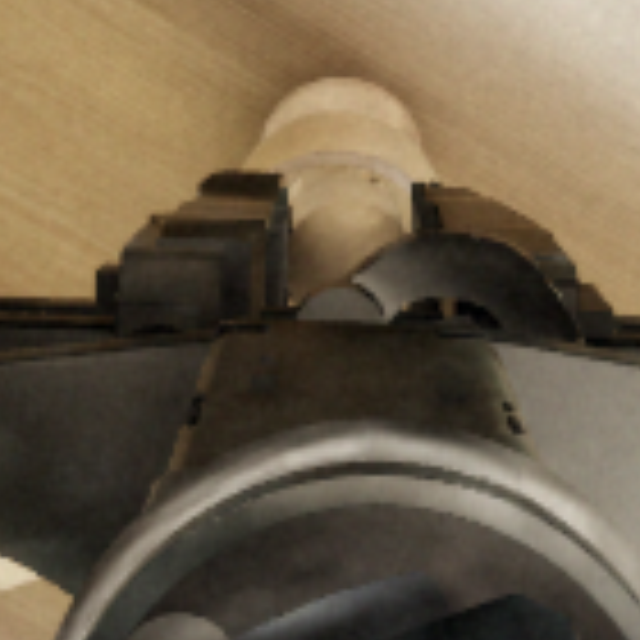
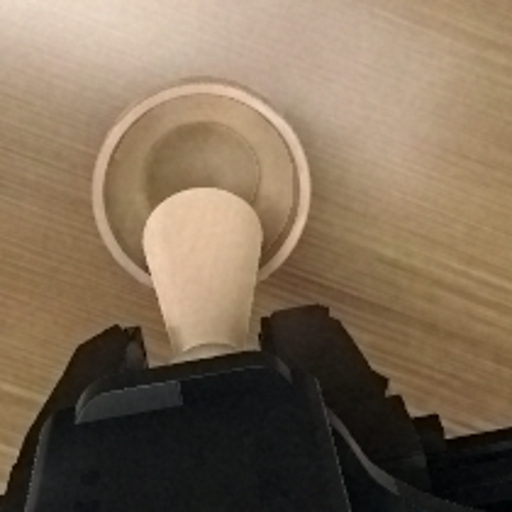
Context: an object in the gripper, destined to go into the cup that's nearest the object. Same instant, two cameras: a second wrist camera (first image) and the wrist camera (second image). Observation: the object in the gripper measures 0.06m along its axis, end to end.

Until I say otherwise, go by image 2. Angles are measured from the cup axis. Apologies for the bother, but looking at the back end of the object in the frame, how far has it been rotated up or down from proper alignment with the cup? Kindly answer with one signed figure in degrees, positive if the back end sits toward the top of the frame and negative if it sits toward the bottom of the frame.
-23°
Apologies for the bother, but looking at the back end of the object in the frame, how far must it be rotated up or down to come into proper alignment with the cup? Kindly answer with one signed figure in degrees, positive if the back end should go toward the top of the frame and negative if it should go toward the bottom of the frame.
+23°
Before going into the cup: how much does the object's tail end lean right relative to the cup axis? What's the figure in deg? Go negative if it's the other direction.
1
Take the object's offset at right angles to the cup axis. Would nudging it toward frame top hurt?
No
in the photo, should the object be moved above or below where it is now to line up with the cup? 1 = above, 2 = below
1
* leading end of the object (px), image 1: (342,237)
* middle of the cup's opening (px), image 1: (335,261)
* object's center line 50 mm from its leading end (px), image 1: (349,265)
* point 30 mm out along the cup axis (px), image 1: (330,345)
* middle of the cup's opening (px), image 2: (202,191)
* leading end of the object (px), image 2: (202,238)
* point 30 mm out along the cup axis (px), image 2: (203,214)
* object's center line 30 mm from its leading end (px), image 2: (208,329)
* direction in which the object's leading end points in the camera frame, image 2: [-0.11, -0.41, 0.90]
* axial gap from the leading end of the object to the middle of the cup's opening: 7.0 mm
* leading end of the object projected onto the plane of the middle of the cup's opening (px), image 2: (202,232)
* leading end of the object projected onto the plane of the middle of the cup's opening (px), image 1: (342,221)
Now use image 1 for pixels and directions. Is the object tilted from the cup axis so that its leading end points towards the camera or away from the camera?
away
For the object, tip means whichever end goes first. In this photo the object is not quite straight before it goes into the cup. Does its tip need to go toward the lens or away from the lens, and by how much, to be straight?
Toward the lens, 23°
